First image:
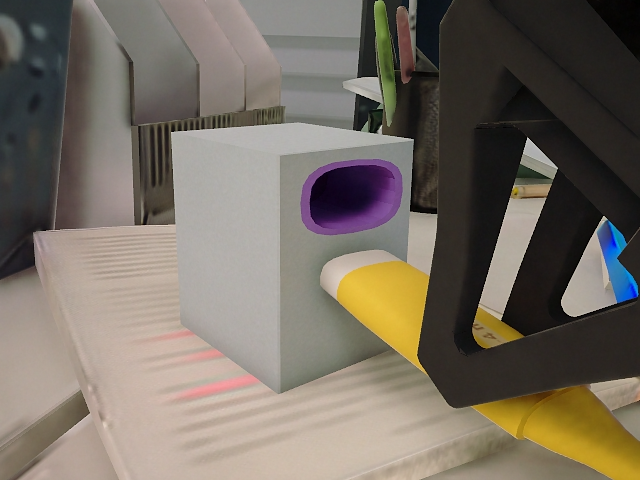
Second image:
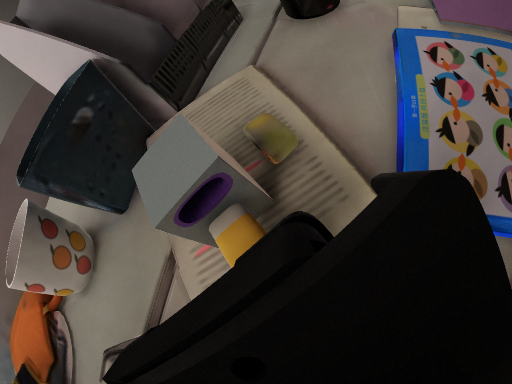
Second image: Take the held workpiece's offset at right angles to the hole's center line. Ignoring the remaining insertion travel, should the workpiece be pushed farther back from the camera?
No.
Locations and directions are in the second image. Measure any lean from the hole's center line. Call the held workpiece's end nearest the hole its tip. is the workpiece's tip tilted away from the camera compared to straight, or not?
no
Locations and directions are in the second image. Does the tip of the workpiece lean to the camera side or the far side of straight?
It leans to the camera side, by 11°.
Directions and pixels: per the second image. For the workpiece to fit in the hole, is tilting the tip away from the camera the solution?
Yes
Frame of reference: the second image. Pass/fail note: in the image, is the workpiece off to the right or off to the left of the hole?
Off to the right
